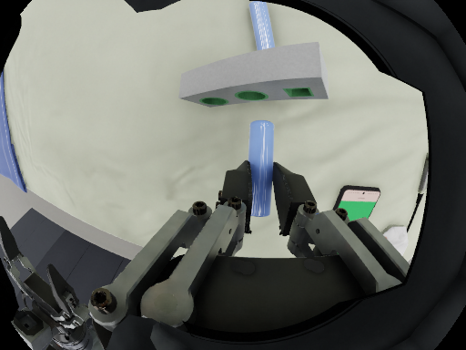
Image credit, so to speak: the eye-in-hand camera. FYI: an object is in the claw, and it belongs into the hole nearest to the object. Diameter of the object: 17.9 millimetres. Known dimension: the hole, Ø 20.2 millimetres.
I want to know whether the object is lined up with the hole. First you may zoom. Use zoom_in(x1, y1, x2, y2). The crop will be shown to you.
zoom_in(190, 70, 340, 220)
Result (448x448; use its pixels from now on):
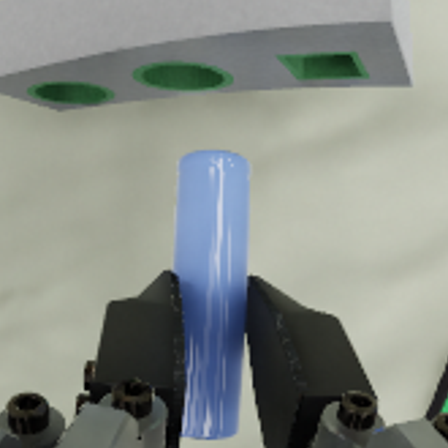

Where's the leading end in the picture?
[214, 160]

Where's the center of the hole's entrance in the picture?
[182, 77]

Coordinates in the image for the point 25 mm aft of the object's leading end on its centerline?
[210, 262]

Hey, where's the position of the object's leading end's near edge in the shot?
[215, 148]

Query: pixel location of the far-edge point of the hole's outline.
[183, 89]

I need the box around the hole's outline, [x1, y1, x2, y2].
[141, 64, 224, 89]

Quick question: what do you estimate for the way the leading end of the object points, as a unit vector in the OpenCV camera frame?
[0.06, -1.00, 0.04]

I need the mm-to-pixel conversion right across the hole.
4.1

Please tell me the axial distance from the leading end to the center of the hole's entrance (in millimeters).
20

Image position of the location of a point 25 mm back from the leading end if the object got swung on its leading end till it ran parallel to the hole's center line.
[209, 263]

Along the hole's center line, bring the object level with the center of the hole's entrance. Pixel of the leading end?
[216, 83]

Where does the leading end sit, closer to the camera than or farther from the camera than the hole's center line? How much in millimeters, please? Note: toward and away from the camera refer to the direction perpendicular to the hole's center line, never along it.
Hard to tell from this view: probably between 1 mm farther and 11 mm farther. A closer look or another angle would help.

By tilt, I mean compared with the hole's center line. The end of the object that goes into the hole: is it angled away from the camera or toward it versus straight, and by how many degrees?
Away from the camera, 10°

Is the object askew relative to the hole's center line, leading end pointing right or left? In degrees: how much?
1° left
